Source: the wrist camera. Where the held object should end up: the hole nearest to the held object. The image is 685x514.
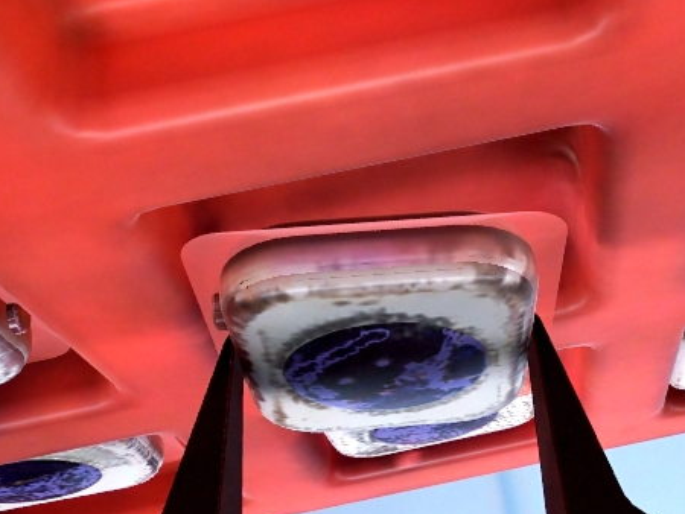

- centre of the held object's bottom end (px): [383, 300]
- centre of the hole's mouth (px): [397, 270]
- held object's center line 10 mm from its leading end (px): [387, 369]
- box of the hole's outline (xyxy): [109, 116, 619, 381]
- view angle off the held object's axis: 61°
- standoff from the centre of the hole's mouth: 3.8 mm
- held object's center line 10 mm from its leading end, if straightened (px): [395, 371]
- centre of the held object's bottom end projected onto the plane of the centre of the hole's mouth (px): [379, 274]

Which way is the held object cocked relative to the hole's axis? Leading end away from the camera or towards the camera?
away

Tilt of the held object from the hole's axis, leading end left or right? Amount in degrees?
6° right

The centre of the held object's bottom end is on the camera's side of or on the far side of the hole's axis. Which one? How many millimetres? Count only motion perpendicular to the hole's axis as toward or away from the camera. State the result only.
0.2 mm to the far side

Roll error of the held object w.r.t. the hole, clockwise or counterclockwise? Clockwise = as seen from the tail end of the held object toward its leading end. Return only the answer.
clockwise

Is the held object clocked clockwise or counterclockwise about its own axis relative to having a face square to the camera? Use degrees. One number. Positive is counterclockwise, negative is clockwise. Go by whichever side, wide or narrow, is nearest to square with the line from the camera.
1
